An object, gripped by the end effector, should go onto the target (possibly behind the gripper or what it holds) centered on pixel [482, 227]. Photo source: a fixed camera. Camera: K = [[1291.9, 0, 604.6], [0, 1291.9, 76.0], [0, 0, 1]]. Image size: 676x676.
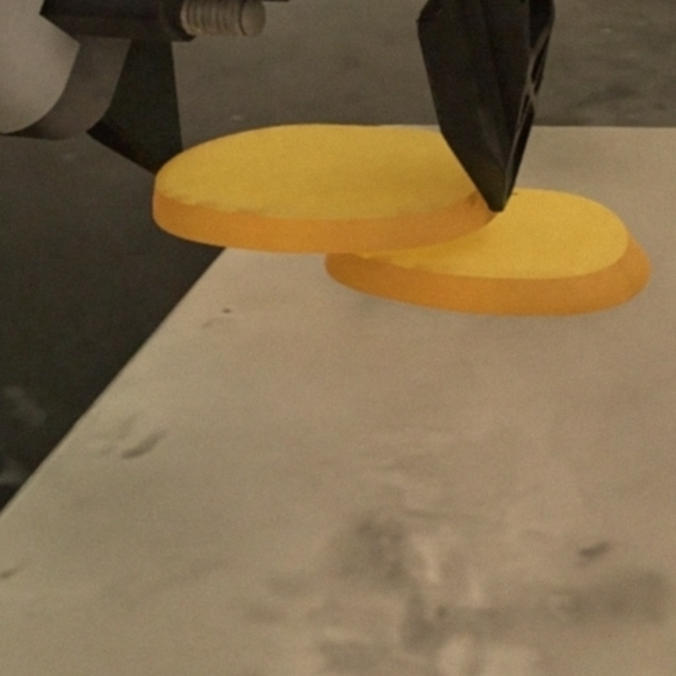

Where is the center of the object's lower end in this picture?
[331, 196]
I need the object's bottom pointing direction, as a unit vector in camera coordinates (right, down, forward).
[0.03, 0.95, 0.31]
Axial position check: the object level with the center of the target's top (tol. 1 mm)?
No
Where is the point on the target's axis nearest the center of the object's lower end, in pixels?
[481, 203]
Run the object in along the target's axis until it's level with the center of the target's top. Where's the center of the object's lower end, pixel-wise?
[333, 220]
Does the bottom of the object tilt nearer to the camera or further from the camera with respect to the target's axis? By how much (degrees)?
1.1° further
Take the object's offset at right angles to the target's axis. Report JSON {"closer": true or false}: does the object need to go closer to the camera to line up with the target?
{"closer": true}
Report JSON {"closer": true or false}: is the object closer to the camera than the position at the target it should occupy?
{"closer": false}
